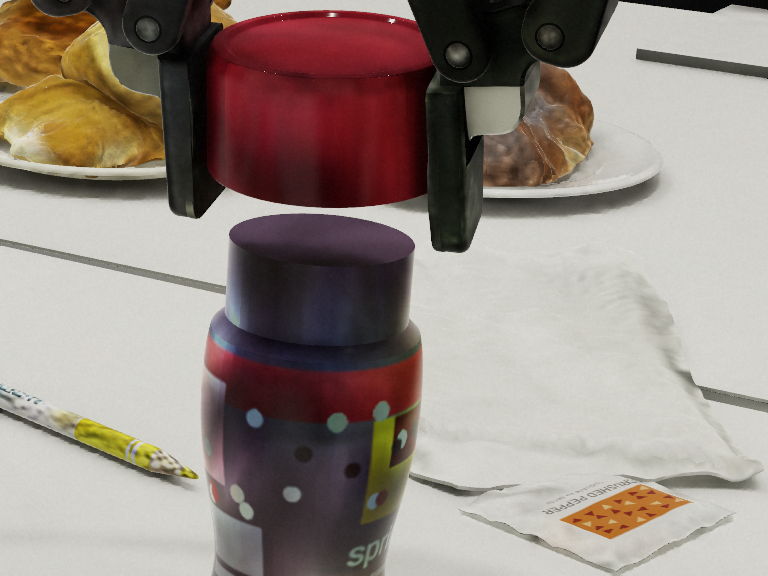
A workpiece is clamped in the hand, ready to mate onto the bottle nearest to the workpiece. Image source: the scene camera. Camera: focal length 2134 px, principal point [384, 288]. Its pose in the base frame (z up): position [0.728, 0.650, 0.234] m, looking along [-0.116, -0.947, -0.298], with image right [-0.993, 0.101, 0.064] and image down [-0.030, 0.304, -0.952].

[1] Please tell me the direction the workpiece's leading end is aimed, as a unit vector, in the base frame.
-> [-0.04, -0.10, -0.99]
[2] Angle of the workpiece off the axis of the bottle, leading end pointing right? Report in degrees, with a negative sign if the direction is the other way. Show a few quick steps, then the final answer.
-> Leading end at [330, 165]
20 mm back along its center line: [332, 75]
If it were straight, that would be at [335, 73]
The difference has a component of 2.9 px left
At about 4.79 px/mm, that's 2.9 / 4.79 = 0.6 mm
Its upper end leans asin(0.6 / 20) = 2° that way, so its leading end points right
=> +2
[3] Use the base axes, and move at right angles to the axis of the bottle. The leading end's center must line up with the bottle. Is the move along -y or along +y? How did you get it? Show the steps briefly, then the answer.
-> Move right ≈ -0.9 mm, along [-1.00, 0.09, 0.00]
Move farther from the camera ≈ 21.1 mm, along [-0.09, -1.00, 0.00]
y: -0.9 × 0.09 + 21.1 × -1.0 = -21.2 mm
=> -y
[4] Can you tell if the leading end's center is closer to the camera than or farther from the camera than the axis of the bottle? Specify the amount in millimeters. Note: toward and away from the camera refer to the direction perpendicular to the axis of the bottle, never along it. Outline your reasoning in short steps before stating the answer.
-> Leading end at [330, 165], bottle at [321, 237]
Gap along the axis ≈ 22.0 mm
Pushed straight on, it lands at [324, 265]
Its miss has a component of 27.2 px closer to the camera
Scale that way ≈ 1.29 px/mm
Offset = 27.2 / 1.29 = 21.1 mm
=> closer, 21.1 mm
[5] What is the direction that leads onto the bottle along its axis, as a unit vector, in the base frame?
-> [0.00, 0.00, -1.00]
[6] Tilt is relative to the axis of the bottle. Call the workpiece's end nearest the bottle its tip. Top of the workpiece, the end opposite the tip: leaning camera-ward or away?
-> Camera-ward
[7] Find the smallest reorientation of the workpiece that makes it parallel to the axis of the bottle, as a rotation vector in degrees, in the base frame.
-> [6, -2, 0]
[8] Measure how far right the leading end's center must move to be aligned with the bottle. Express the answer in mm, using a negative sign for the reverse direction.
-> -0.9
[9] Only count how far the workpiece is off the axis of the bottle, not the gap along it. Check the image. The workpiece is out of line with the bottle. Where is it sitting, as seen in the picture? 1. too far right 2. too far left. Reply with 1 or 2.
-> 1
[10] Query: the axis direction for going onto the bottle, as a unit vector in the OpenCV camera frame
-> [-0.06, 0.95, 0.30]
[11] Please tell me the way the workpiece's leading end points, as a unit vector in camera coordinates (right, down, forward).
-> [-0.03, 0.92, 0.40]
